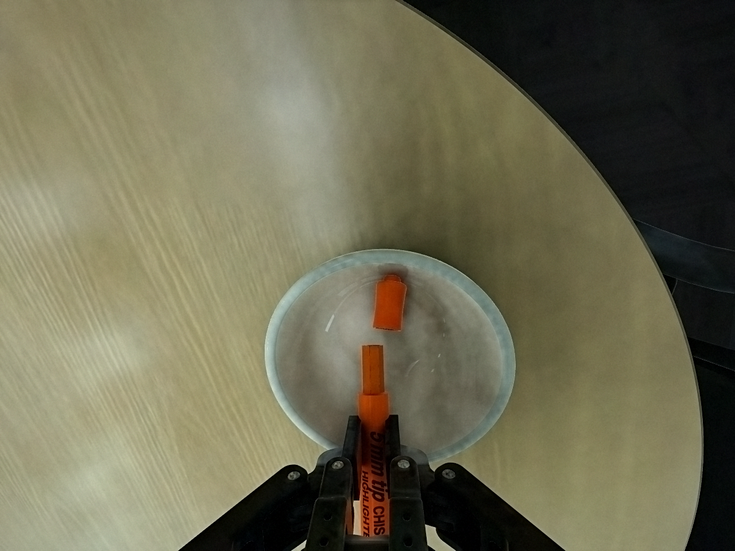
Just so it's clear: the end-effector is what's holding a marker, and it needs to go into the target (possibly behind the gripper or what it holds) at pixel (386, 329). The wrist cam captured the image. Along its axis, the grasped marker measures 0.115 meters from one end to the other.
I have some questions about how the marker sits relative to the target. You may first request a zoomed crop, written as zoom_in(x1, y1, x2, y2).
zoom_in(310, 310, 430, 430)
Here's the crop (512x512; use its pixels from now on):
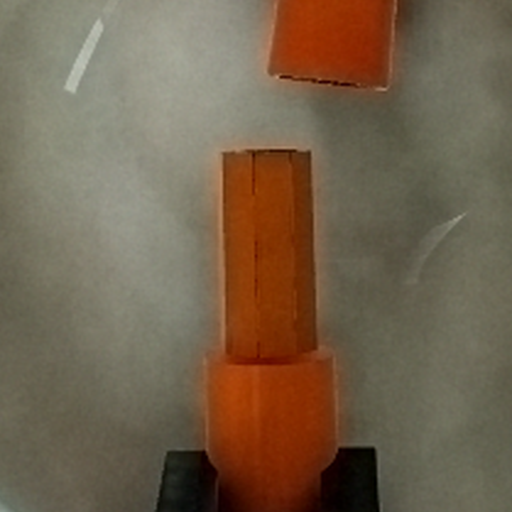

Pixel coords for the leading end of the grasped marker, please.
(263,151)

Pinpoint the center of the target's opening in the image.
(327,82)

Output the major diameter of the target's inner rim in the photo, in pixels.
105 px

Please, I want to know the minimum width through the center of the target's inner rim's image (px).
3 px

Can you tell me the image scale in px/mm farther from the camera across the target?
0.3

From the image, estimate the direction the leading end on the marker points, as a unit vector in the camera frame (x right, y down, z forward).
[-0.03, -0.98, 0.19]

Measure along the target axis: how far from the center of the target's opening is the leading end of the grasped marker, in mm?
10.5 mm

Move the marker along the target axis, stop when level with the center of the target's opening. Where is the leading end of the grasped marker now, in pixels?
(272,75)

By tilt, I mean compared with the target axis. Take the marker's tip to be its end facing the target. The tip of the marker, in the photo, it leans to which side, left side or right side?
left

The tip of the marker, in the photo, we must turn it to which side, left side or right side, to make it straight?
right

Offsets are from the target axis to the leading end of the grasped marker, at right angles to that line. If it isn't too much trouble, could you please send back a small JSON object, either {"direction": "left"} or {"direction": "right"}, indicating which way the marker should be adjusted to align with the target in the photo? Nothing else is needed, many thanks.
{"direction": "right"}

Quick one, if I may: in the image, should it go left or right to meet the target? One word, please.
right
